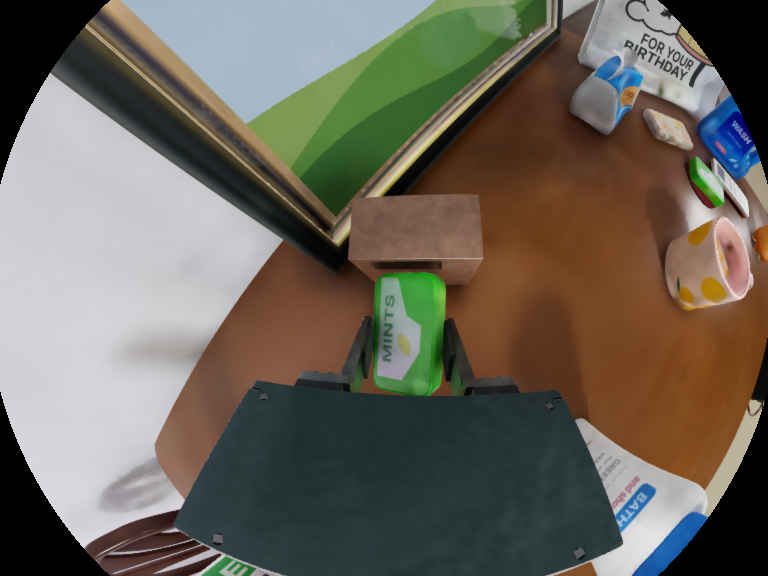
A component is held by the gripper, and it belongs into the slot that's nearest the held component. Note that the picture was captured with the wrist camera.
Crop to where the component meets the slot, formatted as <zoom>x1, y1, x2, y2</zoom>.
<zoom>310, 240, 530, 460</zoom>
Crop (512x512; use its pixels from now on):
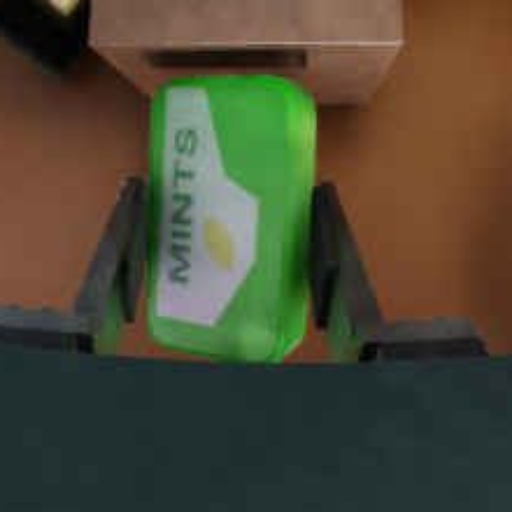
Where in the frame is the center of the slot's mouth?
(225, 59)
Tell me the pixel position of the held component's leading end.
(233, 78)
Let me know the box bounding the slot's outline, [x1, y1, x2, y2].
[137, 49, 307, 68]
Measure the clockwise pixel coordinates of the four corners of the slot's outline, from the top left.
(137, 50), (307, 49), (306, 68), (153, 68)
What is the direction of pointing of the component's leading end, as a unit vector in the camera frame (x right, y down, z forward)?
[0.03, -1.00, 0.04]
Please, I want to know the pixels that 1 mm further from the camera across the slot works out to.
0.8
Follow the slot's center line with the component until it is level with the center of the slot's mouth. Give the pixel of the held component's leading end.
(234, 58)
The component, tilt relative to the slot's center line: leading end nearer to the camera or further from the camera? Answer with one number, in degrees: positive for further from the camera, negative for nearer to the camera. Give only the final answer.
-7
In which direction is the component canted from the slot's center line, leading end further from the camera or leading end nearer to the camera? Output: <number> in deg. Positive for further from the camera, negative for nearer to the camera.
-7
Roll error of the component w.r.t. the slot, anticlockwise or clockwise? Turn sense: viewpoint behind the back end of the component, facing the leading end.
Anticlockwise
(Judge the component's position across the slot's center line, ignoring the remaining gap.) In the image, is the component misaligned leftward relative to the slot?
No
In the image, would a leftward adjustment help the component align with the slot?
Yes
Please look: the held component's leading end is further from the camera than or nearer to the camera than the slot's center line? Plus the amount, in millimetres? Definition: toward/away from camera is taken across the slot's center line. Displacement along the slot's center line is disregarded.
Hard to tell from this view: probably between 8 mm nearer and 5 mm further. I'd look again from closer, or from another side.
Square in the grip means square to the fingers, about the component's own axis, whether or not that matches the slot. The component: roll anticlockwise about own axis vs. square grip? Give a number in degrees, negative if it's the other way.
+25
